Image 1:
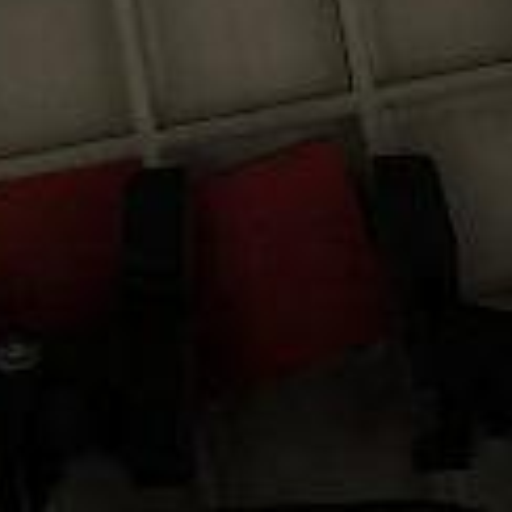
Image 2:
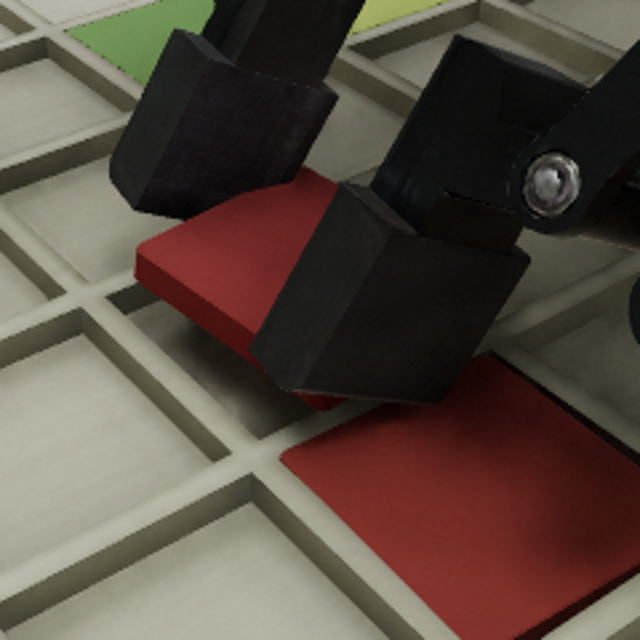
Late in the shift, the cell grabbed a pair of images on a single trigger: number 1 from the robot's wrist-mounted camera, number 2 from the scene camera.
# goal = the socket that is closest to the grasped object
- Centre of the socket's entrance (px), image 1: (279,235)
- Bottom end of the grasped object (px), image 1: (270,260)
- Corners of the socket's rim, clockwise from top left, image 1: (159,152), (359,112), (400,320), (196,362)
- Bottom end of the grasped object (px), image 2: (309,290)
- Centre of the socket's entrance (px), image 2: (281,314)
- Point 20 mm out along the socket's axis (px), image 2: (286,147)
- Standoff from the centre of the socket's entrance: 3.4 mm
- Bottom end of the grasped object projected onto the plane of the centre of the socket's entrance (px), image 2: (308,316)
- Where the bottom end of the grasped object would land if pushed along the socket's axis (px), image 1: (268,254)
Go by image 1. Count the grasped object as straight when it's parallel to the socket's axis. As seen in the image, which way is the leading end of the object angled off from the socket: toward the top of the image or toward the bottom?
top
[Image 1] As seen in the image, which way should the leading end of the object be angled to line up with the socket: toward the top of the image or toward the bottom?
bottom
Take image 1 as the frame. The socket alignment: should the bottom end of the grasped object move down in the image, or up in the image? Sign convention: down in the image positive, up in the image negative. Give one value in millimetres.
-2.3
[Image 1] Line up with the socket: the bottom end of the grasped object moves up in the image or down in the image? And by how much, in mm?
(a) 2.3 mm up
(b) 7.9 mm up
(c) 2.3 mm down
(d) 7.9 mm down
a
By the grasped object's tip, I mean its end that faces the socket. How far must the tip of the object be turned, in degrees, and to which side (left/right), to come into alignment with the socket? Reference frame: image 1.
3 degrees, left
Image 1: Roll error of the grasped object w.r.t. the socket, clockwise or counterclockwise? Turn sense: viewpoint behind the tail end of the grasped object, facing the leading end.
Counterclockwise
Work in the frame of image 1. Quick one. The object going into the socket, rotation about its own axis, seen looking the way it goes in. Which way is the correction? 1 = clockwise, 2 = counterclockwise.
1
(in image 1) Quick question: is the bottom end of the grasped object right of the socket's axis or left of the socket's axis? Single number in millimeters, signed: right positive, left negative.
-1.4
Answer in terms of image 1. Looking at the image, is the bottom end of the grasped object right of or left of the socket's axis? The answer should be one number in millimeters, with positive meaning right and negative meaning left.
-1.4
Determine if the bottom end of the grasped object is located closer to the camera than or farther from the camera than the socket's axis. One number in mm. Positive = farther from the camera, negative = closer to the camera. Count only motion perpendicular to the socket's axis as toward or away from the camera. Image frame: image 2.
-0.1
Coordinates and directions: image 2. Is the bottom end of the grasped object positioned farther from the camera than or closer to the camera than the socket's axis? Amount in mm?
Closer, 0.1 mm
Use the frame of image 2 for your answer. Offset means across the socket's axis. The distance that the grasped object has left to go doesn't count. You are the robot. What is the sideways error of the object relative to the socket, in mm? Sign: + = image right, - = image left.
+2.7 mm
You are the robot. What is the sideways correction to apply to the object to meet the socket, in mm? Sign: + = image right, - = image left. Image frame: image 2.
-2.7 mm
